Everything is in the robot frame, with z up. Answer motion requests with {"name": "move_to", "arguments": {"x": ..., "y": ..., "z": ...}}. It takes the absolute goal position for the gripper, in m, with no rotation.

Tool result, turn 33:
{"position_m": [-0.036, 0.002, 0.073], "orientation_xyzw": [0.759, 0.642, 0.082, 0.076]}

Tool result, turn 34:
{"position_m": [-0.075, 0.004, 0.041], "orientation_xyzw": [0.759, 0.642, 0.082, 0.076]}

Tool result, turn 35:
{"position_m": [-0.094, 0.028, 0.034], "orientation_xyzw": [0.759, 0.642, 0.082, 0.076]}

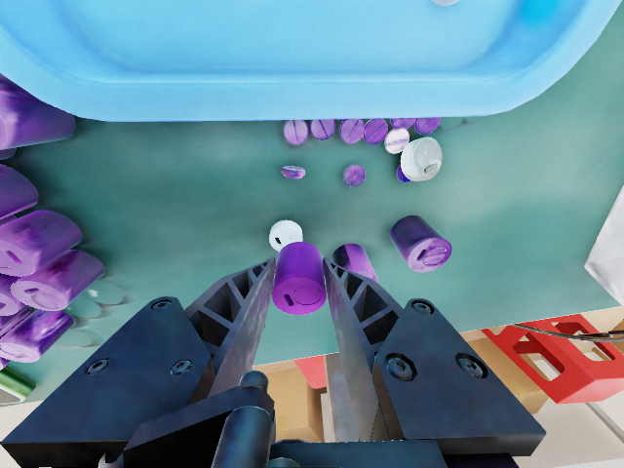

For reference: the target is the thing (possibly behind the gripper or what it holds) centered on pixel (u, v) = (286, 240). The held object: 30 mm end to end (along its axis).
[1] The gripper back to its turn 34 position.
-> {"name": "move_to", "arguments": {"x": -0.075, "y": 0.004, "z": 0.041}}

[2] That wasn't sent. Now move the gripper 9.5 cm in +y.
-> {"name": "move_to", "arguments": {"x": -0.094, "y": 0.123, "z": 0.034}}

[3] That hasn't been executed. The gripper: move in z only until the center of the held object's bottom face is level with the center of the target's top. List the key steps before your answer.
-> Now at [-0.094, 0.028, 0.034]
Move by [0.000, 0.000, -0.018]
x: -0.094 + 0.000 = -0.094
y: 0.028 + 0.000 = 0.028
z: 0.034 - 0.018 = 0.016
Answer: {"name": "move_to", "arguments": {"x": -0.094, "y": 0.028, "z": 0.016}}
